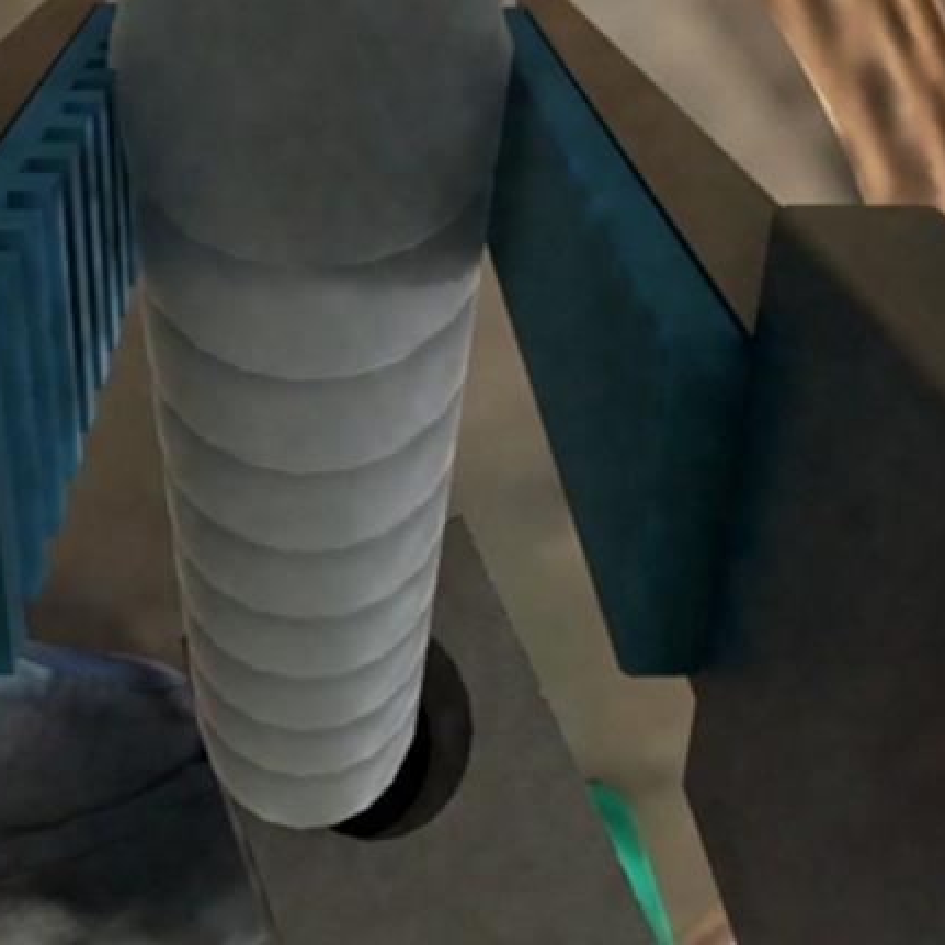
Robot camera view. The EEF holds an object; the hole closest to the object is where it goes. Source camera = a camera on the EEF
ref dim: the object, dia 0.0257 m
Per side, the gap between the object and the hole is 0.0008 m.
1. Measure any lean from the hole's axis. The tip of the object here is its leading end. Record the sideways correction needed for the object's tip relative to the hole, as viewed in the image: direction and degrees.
Left, 4.1°
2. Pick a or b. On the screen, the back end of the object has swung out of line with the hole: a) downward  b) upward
b
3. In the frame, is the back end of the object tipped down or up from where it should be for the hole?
up
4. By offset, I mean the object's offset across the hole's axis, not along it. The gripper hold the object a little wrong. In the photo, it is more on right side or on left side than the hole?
Left side
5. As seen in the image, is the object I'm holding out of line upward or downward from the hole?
downward
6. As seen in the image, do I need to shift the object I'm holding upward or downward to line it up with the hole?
upward
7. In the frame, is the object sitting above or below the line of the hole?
Below
